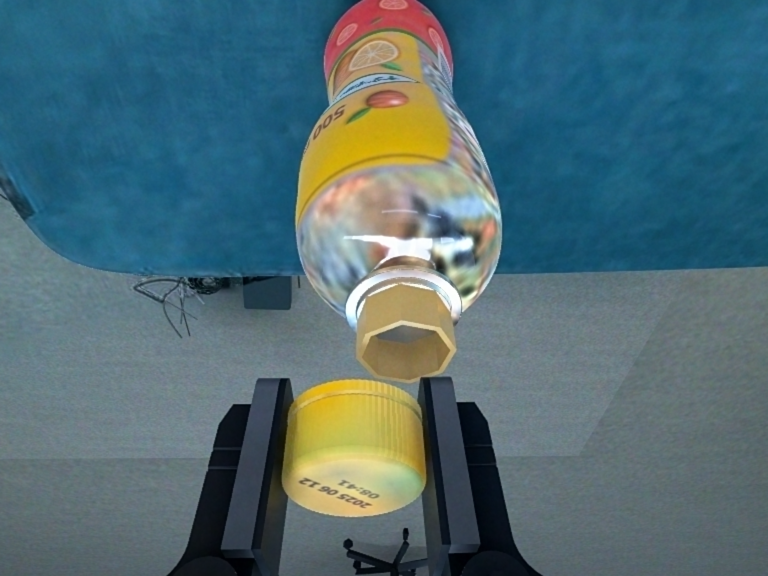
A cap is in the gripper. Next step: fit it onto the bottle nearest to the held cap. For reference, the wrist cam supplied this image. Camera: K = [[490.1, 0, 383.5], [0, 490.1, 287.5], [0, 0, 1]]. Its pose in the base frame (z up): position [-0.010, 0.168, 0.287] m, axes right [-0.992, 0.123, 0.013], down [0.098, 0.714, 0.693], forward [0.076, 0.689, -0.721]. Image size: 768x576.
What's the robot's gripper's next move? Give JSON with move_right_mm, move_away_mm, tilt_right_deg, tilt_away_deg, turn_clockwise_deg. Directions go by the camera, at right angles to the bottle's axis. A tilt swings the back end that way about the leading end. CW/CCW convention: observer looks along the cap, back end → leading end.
{"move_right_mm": 12.4, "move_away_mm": -1.9, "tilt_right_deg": -1, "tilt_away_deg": 0, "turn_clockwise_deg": 0}
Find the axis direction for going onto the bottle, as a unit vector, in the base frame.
[0.00, 0.00, -1.00]
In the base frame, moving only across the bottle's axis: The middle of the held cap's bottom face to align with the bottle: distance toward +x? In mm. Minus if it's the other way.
-12.5
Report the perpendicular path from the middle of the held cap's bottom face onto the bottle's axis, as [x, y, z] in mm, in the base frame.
[-12.5, -0.5, 0.0]
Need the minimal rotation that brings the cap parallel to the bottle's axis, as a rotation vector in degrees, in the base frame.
[0, 1, 0]
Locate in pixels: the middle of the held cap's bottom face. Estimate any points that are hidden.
(355, 418)
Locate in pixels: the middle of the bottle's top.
(406, 354)
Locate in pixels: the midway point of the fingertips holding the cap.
(355, 422)
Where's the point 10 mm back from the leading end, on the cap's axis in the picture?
(354, 458)
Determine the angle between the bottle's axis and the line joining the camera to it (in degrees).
52°
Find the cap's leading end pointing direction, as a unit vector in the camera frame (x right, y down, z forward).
[-0.03, -0.69, 0.72]
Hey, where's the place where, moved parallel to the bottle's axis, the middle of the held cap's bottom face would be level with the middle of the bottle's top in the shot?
(357, 359)
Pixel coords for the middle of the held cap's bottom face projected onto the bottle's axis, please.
(409, 412)
